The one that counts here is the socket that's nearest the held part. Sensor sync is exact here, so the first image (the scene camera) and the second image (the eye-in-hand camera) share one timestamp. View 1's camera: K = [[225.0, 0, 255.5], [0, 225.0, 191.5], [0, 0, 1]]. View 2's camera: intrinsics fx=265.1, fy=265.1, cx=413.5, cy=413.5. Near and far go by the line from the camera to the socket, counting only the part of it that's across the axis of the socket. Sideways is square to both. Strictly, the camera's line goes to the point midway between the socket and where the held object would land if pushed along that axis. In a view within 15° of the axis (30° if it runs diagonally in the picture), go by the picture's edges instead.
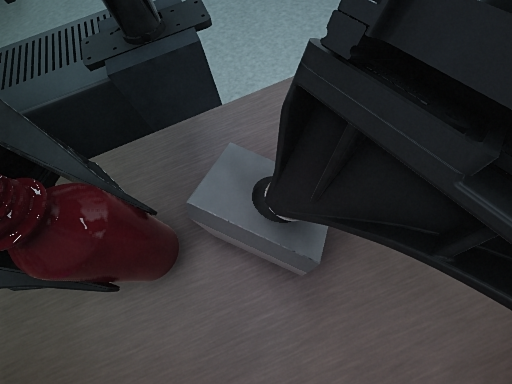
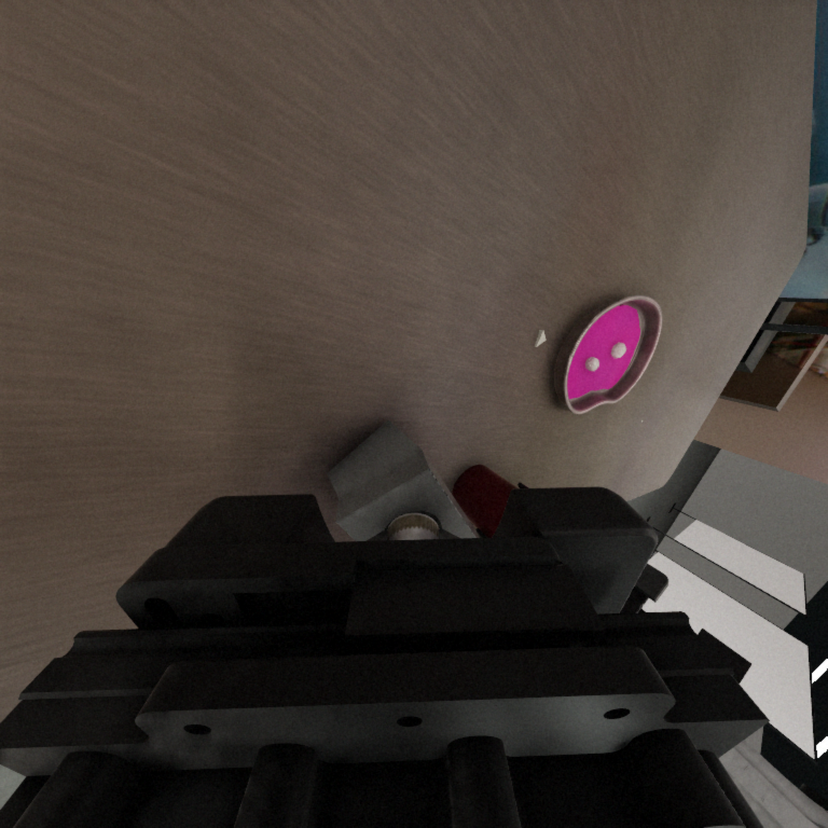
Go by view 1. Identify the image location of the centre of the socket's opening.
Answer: (278, 197)
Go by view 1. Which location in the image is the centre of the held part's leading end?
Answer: (287, 200)
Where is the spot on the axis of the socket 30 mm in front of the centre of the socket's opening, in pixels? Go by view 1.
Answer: (293, 168)
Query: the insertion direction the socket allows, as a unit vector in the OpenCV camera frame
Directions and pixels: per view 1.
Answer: [-0.19, 0.56, 0.81]
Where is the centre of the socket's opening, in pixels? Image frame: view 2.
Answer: (413, 534)
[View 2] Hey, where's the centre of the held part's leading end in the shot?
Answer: (413, 532)
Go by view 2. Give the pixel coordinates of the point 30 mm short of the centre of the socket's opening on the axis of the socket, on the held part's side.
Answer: (423, 582)
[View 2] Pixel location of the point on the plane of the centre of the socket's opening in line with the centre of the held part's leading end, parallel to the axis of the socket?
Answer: (412, 527)
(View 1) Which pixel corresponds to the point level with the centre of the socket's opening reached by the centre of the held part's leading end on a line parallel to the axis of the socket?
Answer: (285, 203)
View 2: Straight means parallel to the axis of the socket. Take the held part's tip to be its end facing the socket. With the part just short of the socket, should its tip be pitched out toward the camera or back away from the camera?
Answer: Out toward the camera
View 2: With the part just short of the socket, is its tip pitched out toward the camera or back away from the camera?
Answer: Back away from the camera
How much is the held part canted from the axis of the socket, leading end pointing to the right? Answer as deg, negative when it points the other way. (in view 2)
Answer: +8
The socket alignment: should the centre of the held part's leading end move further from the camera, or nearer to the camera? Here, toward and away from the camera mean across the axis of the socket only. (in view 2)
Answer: further
